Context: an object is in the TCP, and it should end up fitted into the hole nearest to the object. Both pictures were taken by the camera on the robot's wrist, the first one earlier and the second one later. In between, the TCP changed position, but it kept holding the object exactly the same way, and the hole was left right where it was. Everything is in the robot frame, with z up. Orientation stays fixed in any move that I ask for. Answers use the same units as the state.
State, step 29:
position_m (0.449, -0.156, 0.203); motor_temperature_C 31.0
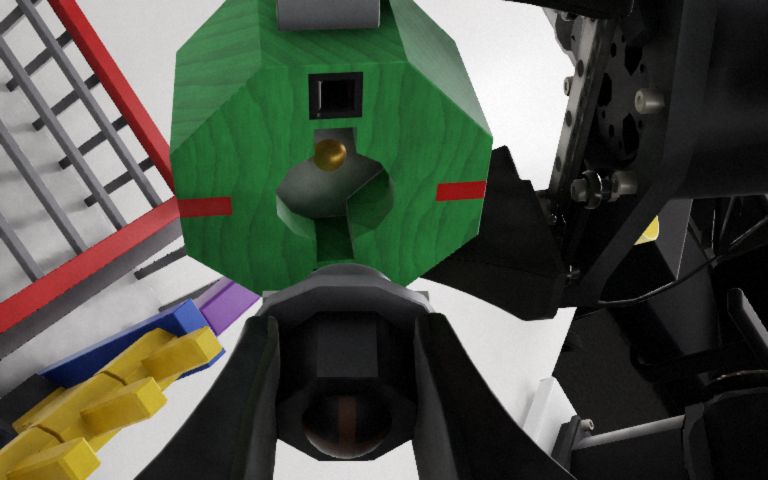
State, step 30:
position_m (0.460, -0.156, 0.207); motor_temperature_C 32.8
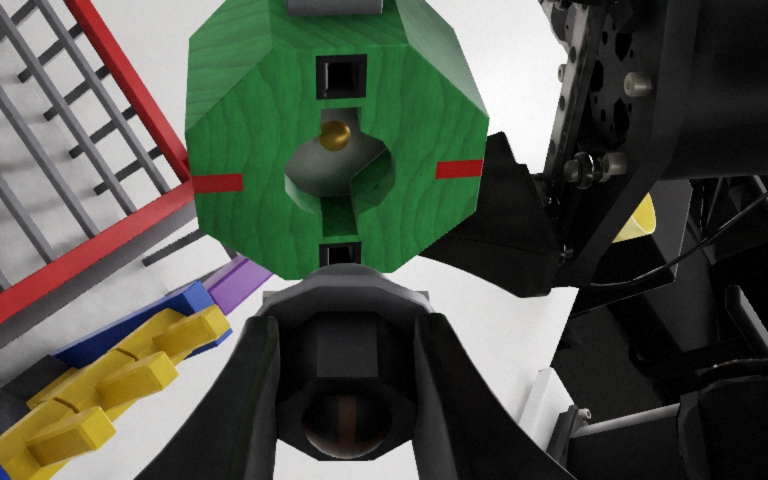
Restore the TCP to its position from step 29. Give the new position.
(0.449, -0.156, 0.203)
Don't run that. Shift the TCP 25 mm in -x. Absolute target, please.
(0.435, -0.156, 0.207)
